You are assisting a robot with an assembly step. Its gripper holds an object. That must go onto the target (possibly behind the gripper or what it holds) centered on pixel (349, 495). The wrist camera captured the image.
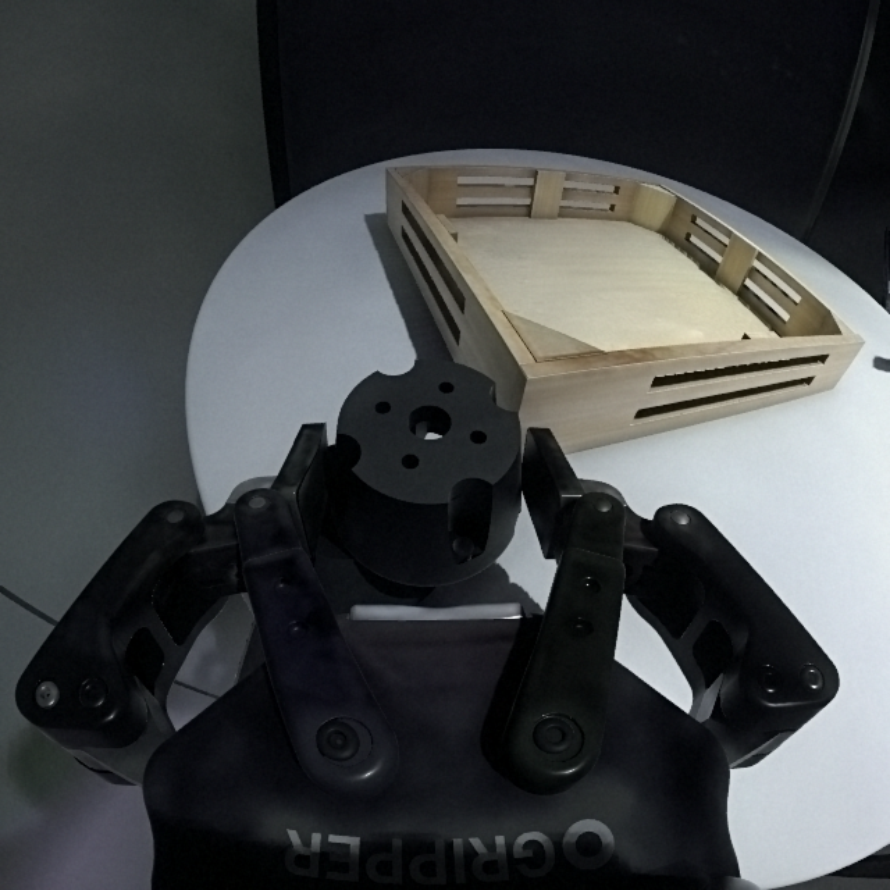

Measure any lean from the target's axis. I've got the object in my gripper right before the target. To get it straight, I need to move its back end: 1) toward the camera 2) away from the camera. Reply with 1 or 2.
2
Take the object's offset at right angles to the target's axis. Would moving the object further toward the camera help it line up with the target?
No
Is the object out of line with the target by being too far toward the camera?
Yes
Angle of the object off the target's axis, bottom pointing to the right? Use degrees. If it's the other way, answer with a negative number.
0
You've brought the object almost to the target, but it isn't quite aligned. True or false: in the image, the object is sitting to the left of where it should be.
False
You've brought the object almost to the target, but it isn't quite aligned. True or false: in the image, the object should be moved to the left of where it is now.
True
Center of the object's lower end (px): (426, 494)
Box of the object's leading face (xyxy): [330, 420, 520, 586]
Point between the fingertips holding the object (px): (426, 442)
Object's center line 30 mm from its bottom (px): (428, 439)
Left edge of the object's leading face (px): (330, 504)
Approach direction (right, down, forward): [-0.05, 0.63, 0.77]
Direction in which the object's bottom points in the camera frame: [-0.06, 0.59, 0.81]
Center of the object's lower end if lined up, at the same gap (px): (348, 490)
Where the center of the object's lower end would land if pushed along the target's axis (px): (426, 499)
